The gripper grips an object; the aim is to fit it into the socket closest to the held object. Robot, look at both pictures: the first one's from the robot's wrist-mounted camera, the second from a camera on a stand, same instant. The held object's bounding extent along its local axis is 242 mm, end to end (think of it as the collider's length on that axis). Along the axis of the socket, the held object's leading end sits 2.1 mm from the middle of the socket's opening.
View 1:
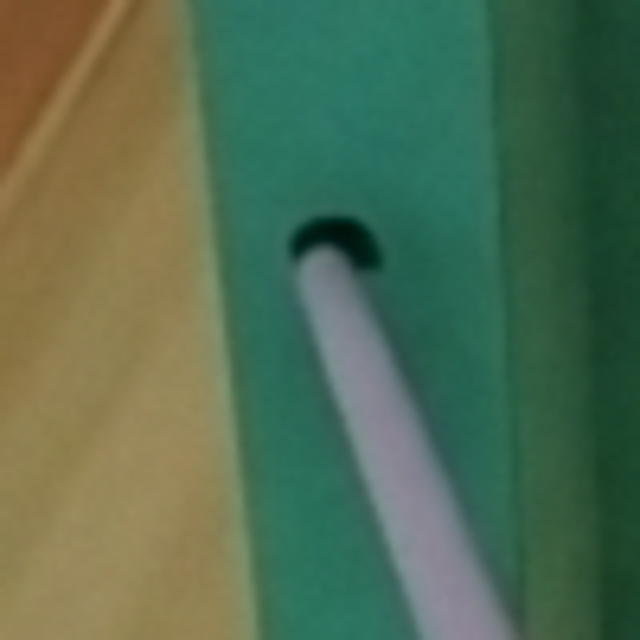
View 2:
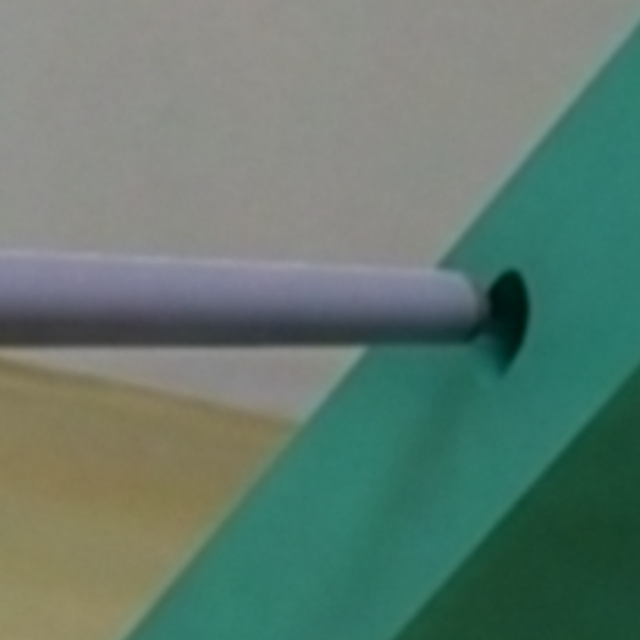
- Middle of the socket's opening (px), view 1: (336, 256)
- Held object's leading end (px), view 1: (322, 270)
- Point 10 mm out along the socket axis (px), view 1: (309, 337)
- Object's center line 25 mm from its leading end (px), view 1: (388, 435)
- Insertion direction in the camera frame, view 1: [0.20, -0.67, 0.71]
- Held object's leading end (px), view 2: (466, 309)
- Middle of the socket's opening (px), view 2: (499, 328)
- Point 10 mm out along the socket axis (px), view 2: (340, 284)
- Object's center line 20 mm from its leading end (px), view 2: (195, 304)
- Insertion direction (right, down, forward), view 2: [0.90, 0.24, 0.35]
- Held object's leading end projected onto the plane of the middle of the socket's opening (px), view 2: (499, 318)
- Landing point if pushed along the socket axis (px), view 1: (328, 253)
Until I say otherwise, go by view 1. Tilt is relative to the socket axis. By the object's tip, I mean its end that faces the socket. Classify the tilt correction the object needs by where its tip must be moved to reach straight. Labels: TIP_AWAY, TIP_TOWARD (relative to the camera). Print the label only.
TIP_TOWARD
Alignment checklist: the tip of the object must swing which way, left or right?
right
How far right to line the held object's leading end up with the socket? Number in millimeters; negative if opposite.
+0.6
